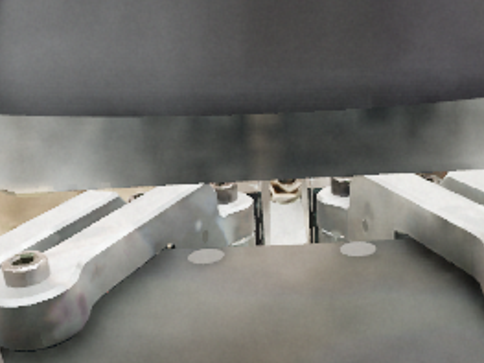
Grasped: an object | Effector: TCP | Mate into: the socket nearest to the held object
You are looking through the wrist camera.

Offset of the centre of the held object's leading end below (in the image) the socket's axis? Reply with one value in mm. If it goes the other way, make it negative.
-2
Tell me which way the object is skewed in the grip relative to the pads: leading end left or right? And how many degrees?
Unclear from this view: probably between 16.0° left and 57.0° right. A closer look or another angle would help.
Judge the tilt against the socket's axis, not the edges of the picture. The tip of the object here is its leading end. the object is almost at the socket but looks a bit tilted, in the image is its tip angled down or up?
its tip is angled up.
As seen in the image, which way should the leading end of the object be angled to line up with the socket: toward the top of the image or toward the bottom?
bottom
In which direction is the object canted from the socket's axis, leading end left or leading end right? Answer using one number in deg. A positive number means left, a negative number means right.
-9.4
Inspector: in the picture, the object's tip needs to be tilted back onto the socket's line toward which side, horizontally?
Left
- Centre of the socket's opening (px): (282, 209)
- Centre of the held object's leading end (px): (283, 180)
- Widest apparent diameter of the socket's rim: 57 px
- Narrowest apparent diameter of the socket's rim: 53 px
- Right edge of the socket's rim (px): (309, 211)
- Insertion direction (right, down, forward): [-0.25, 0.35, 0.90]
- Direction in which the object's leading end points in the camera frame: [-0.09, 0.13, 0.99]
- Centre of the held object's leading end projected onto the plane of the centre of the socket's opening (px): (268, 203)
